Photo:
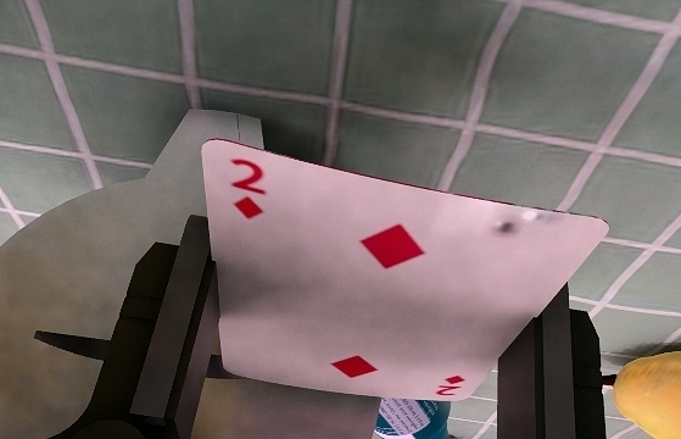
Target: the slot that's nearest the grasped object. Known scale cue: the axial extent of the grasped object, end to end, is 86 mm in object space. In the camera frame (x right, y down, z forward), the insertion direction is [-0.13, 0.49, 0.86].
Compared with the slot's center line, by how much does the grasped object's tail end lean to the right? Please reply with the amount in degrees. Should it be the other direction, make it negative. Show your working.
Leading end at (346, 389)
50 mm back along its center line: (374, 298)
If it were straight, that would be at (368, 305)
The difference has a component of 7.3 px to the right
At about 5.7 px/mm, that's 7.3 / 5.7 = 1.3 mm
Its tail end leans asin(1.3 / 50) = 1° that way, so its leading end points to the left
So: +1
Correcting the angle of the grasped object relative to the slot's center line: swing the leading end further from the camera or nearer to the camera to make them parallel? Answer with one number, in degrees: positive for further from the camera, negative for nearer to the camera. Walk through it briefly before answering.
If it were straight, the grasped object would be seen about 17° from end-on
It's seen about 19° from end-on
Its tail end leans 19 - 17 = 2° further from the camera, so its leading end points nearer to the camera
So: +2
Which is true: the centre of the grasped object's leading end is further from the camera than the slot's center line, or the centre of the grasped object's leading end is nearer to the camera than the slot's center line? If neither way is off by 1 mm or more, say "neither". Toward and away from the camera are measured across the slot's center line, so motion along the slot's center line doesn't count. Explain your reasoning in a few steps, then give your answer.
Leading end at (346, 389), slot at (164, 360)
Gap along the axis ≈ 3.2 mm
Pushed straight in, it lands at (345, 393)
Its miss has a component of 58.0 px nearer to the camera
Scale that way ≈ 4.14 px/mm
Offset = 58.0 / 4.14 = 14.0 mm
So: Nearer
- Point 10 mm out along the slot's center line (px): (158, 345)
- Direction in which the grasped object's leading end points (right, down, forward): [-0.15, 0.52, 0.84]
